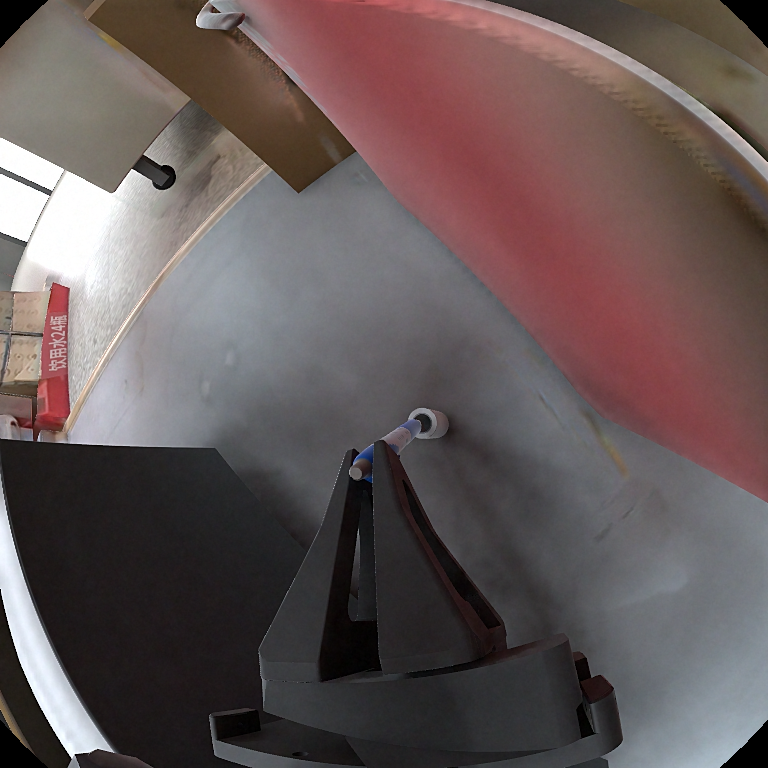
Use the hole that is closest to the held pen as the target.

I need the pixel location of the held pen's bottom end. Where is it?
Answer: [417, 423]
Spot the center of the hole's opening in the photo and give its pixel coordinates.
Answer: [421, 423]
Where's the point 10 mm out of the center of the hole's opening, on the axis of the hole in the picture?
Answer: [417, 422]
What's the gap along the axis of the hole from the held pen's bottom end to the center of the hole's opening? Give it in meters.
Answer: Unclear from this far: about 0.0000 to 0.0250 m. A closer look would help.
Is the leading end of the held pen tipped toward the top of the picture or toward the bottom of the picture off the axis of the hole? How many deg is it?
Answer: 7° up
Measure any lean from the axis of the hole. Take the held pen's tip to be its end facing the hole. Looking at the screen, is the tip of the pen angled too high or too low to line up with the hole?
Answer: Too high
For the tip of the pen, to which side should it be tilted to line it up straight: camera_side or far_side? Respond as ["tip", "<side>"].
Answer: ["tip", "camera_side"]
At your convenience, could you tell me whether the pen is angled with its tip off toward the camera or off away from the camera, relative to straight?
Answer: Away
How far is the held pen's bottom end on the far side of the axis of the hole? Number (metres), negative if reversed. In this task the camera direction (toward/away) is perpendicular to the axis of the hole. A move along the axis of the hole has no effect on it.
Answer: 0.0019
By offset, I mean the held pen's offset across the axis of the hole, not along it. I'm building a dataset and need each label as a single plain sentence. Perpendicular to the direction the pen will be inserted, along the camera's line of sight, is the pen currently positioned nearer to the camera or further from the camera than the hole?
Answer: It is positioned further from the camera.
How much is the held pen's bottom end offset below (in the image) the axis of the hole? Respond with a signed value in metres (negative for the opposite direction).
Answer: 0.0004
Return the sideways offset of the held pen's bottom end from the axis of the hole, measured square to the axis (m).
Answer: 0.0020
